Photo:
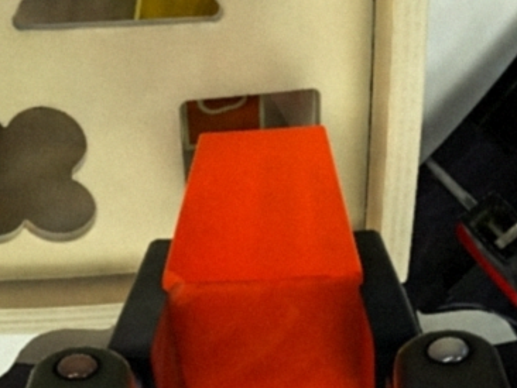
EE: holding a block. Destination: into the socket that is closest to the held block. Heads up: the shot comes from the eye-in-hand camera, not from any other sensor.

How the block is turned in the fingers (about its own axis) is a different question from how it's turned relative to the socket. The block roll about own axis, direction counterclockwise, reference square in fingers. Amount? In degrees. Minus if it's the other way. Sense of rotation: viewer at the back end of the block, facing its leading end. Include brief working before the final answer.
Across its leading end, its midline runs from [206, 188] to [329, 179]
Square in the fingers, that would run from [206, 187] to [329, 180]
So it's rolled about 1° counterclockwise
Answer: +1
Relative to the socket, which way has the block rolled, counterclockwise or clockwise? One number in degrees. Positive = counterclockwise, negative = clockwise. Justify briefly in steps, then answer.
Across its leading end, its midline runs from [206, 188] to [329, 179]
Matched to the socket, that would run from [206, 185] to [329, 182]
So it's rolled about 3° counterclockwise
Answer: +3
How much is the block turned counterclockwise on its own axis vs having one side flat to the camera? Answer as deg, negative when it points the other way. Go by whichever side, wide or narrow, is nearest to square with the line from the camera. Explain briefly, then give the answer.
Across its leading end, its midline runs from [206, 188] to [329, 179]
Square to the camera, that would run from [206, 184] to [329, 182]
So it's rolled about 4° counterclockwise
Answer: +4
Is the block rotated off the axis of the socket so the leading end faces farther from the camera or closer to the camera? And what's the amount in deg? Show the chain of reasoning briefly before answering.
Leading end at [267, 184]
50 mm back along its center line: [271, 315]
If it were straight, that would be at [335, 325]
The difference has a component of 29.8 px closer to the camera
At about 4.04 px/mm, that's 29.8 / 4.04 = 7.4 mm
Its back end leans asin(7.4 / 50) = 9° that way, so its leading end points farther from the camera
Answer: Farther, 9°
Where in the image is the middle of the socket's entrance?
[253, 158]
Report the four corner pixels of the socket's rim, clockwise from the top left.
[179, 101], [320, 87], [318, 206], [188, 223]
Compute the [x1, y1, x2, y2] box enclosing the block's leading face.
[199, 122, 332, 240]
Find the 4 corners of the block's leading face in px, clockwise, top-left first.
[199, 132], [325, 122], [332, 231], [214, 240]
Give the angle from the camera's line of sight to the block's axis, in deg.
27°
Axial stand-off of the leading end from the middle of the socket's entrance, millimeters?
12.9 mm
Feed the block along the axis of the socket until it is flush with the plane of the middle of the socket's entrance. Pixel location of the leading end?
[256, 159]
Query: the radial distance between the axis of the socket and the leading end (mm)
0.8 mm
